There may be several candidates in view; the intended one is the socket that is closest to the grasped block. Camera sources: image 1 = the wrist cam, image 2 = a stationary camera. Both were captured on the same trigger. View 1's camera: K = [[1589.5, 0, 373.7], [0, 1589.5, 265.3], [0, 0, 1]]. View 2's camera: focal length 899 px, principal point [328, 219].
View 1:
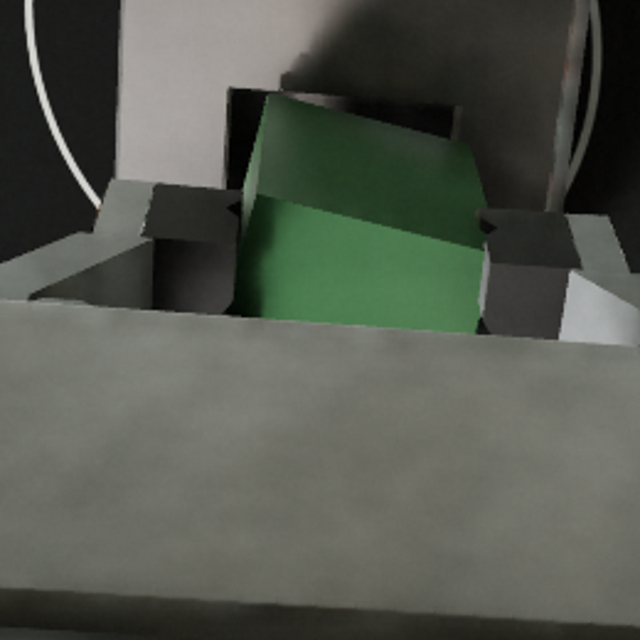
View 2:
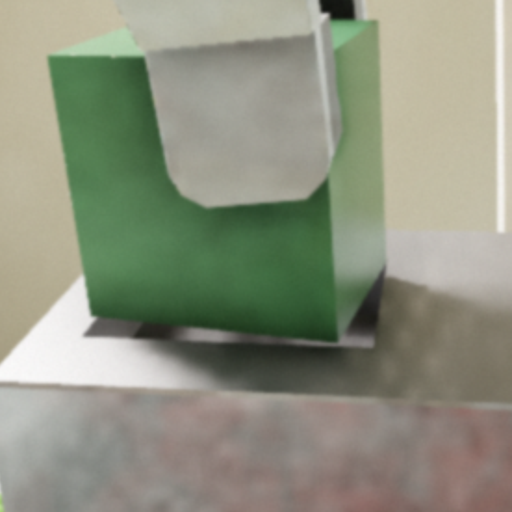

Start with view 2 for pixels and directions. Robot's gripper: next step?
Twist the grasped block 10.5° counterclockwise, as seen from its tail end. Then push it straight in.
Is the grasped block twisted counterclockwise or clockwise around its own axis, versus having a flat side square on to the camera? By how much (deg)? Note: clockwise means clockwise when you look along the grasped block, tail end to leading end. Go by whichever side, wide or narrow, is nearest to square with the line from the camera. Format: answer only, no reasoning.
clockwise, 24.8°
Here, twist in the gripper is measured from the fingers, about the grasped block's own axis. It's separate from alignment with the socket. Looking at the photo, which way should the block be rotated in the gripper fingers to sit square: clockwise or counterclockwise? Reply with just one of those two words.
counterclockwise
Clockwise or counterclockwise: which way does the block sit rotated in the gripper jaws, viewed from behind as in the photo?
Clockwise
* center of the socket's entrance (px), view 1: [332, 247]
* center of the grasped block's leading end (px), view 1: [331, 252]
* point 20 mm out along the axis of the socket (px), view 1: [330, 306]
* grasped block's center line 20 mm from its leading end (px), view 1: [332, 315]
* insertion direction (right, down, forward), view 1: [-0.01, -0.35, 0.94]
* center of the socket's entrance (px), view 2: [246, 294]
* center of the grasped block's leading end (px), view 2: [245, 288]
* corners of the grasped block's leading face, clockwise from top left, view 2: [90, 316], [172, 245], [386, 262], [337, 343]
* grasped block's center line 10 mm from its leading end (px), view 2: [239, 226]
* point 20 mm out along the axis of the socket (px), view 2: [238, 167]
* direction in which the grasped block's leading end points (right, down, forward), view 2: [0.05, 0.93, 0.37]
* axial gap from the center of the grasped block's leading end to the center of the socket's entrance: 1.1 mm
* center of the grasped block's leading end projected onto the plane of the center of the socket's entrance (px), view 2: [245, 294]
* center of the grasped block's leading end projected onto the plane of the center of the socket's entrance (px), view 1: [331, 249]
